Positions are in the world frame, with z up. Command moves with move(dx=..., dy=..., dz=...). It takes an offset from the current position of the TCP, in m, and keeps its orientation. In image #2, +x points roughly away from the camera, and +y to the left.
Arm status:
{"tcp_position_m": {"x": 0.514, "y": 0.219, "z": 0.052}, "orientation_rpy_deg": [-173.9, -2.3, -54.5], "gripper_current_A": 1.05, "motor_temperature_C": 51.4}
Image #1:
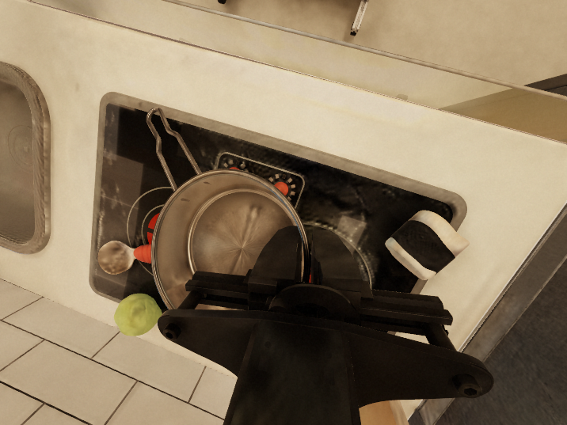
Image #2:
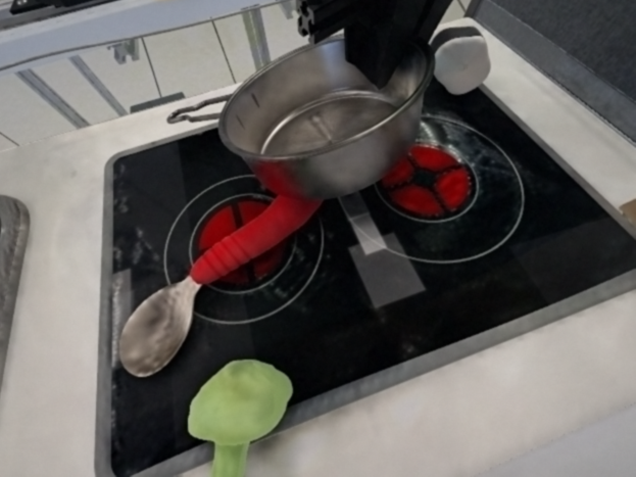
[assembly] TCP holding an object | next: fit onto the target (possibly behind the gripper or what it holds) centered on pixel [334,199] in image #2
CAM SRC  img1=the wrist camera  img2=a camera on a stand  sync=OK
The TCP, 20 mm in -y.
move(dx=0.000, dy=-0.020, dz=0.000)

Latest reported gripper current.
1.05 A
